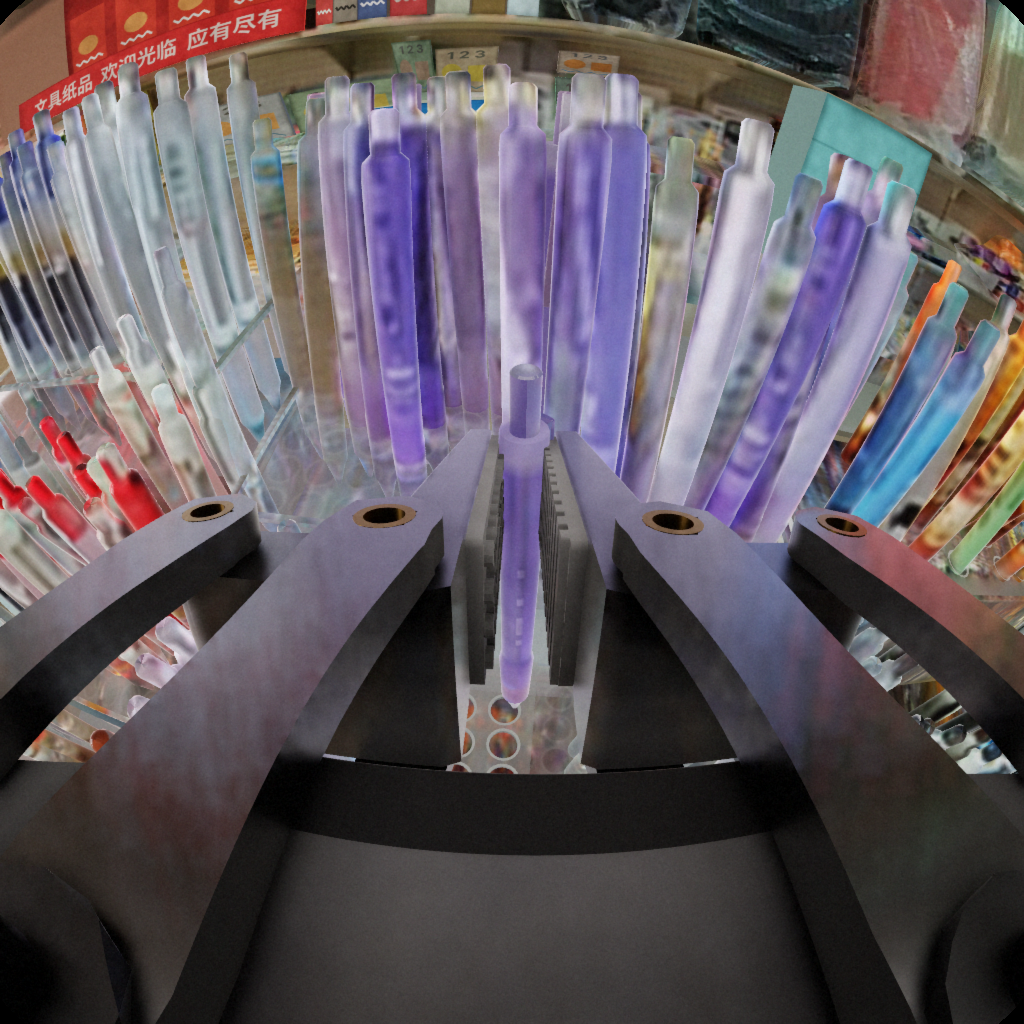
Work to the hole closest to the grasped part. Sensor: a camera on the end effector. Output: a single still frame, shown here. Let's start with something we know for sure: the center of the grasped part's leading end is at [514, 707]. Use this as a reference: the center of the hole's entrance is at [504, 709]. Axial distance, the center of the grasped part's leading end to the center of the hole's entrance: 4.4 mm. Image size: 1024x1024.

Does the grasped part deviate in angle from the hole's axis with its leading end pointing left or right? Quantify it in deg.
4.4° right
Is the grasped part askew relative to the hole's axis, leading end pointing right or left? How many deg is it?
4.4° right
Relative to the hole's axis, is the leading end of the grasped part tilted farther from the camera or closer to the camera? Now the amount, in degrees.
6.4° closer
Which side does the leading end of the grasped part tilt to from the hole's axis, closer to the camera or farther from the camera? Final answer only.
Closer
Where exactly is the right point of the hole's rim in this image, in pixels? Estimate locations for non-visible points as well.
[518, 712]
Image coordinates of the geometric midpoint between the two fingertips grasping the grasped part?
[522, 486]
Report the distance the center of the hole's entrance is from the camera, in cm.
20.6 cm
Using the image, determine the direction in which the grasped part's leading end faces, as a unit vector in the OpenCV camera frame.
[-0.01, 0.71, 0.70]
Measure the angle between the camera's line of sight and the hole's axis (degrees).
15.3
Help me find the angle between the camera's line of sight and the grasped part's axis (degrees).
22.6
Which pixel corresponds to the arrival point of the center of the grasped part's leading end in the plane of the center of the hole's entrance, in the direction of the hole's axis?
[513, 709]
